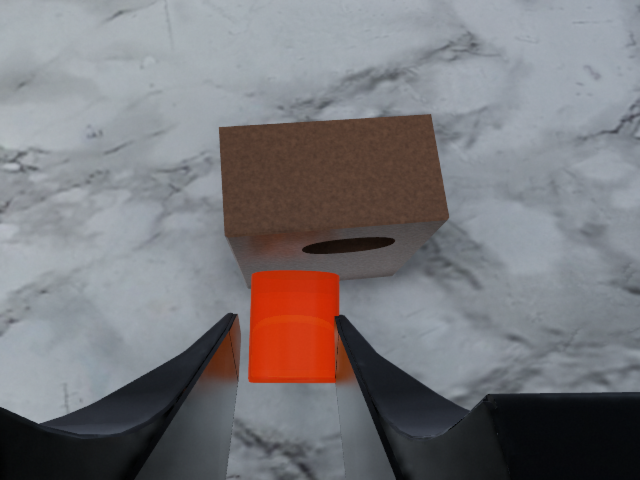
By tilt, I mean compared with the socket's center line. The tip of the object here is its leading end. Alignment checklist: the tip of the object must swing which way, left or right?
left

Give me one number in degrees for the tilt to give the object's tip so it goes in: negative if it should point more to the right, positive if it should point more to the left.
+6°

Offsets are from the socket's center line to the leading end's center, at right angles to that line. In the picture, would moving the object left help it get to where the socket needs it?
No

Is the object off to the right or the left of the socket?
It's off to the left.

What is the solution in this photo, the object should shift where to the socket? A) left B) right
B

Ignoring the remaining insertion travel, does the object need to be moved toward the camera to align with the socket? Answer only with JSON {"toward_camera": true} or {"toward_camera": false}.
{"toward_camera": true}

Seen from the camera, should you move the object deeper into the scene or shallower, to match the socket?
Shallower

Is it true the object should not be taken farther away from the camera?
Yes
